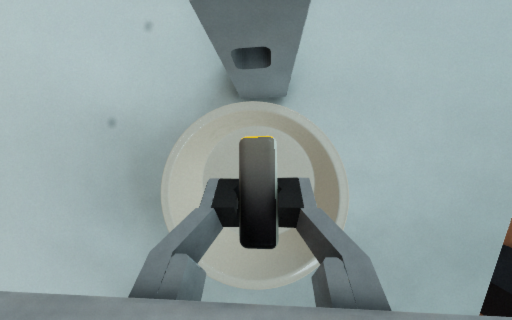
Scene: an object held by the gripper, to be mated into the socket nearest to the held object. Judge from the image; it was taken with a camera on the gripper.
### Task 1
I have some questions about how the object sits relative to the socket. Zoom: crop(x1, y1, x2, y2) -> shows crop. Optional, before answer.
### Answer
crop(110, 20, 390, 300)
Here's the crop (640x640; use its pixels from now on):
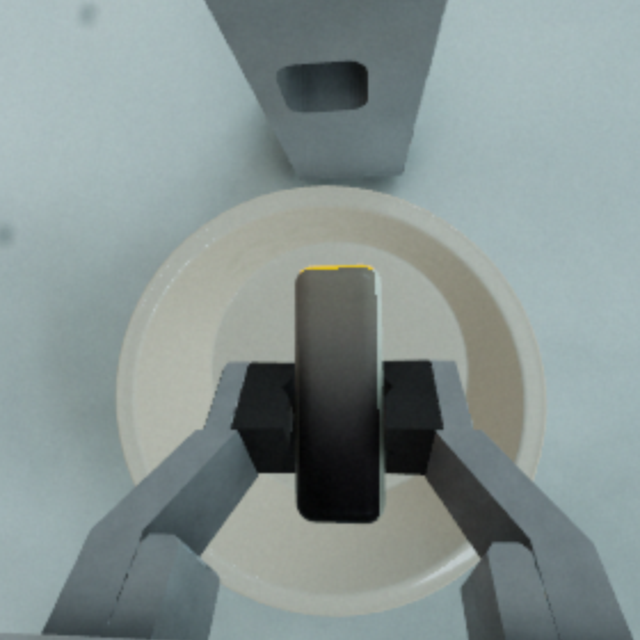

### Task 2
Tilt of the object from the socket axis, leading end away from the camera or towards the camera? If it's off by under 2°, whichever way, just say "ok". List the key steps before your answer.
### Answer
Leading end at (338, 270)
50 mm back along its center line: (342, 502)
If it were straight, that would be at (343, 491)
The difference has a component of 11.5 px towards the camera
At about 2.32 px/mm, that's 11.5 / 2.32 = 5.0 mm
Its back end leans asin(5.0 / 50) = 6° that way, so its leading end points away from the camera
Answer: Away

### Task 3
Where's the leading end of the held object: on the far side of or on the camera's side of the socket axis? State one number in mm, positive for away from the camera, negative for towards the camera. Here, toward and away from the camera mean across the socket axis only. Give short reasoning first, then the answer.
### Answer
Leading end at (338, 270), socket at (324, 89)
Gap along the axis ≈ 39.8 mm
Pushed straight in, it lands at (335, 87)
Its miss has a component of 2.5 px towards the camera
Scale that way ≈ 2.69 px/mm
Offset = 2.5 / 2.69 = 0.9 mm
Answer: -0.9

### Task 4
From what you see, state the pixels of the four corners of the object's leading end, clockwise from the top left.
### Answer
(296, 263), (376, 261), (374, 275), (308, 277)

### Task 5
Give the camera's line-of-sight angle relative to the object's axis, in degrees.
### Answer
79°
